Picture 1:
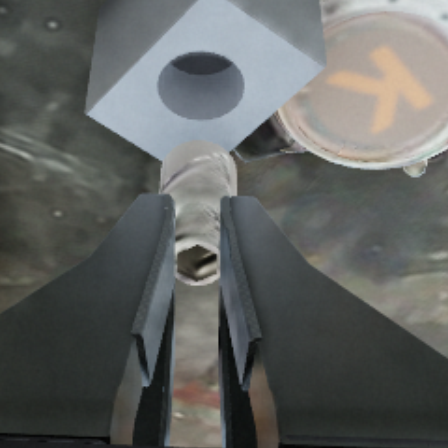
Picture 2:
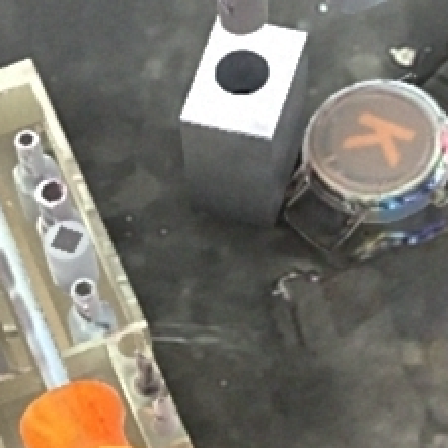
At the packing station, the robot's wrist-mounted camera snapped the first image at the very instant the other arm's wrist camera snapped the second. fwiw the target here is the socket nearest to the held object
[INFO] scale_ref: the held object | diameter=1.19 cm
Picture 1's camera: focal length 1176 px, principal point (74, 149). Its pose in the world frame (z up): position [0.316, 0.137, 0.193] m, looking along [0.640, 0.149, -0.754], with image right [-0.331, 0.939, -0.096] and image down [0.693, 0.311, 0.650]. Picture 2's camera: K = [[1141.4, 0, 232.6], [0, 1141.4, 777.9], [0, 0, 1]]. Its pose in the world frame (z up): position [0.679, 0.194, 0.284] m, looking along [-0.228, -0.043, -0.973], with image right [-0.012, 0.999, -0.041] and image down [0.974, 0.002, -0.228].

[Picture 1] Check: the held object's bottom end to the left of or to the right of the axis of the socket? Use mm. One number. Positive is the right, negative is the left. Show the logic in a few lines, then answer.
Leading end at (198, 170), socket at (200, 86)
Gap along the axis ≈ 18.2 mm
Pushed straight in, it lands at (200, 100)
Its miss has a component of 0.0 px to the left
Scale that way ≈ 5.88 px/mm
Offset = 0.0 / 5.88 = 0.0 mm
Final answer: 0.0
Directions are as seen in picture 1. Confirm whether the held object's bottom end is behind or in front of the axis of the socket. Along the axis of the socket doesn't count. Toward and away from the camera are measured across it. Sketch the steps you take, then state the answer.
Picture 1: leading end at (198, 170), socket at (200, 86)
Picture 2: leading end at (243, 20), socket at (242, 72)
Let g be the gap along the axis, d the offset away from picture 1's camera, and s the offset to the right in picture 1
s ≈ 0.0 mm
In picture 1 it looks 13.4 mm out along the axis: 0.61 g + 0.79 d = 13.4
In picture 2 it looks 10.8 mm out along the axis: 0.71 g - 0.67 d + 0.24 s = 10.8
Solving: g = 18.1 mm, d = 3.0 mm
Final answer: behind
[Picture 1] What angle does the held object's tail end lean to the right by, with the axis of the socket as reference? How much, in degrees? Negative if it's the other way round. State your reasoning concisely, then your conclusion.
Leading end at (198, 170)
20 mm back along its center line: (197, 243)
If it were straight, that would be at (196, 260)
The difference has a component of 0.6 px to the right
At about 6.87 px/mm, that's 0.6 / 6.87 = 0.1 mm
Its tail end leans asin(0.1 / 20) = 0° that way
Final answer: 0
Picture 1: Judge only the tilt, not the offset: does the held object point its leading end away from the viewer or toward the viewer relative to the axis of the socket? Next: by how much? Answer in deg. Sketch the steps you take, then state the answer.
If it were straight, the held object would be seen about 42° from end-on
It's seen about 32° from end-on
Its tail end leans 42 - 32 = 10° toward the viewer, so its leading end points away from the viewer
Final answer: away, 10°
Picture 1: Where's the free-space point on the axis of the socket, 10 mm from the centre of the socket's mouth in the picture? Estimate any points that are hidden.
(199, 124)
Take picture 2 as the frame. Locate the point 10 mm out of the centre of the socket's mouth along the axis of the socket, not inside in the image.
(240, 39)
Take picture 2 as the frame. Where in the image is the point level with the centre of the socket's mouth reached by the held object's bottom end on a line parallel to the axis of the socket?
(246, 81)
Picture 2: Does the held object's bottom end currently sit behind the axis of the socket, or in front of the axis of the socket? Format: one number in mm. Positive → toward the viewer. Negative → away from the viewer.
2.8
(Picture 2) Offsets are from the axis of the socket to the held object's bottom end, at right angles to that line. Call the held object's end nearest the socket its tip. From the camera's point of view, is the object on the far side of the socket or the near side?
The near side
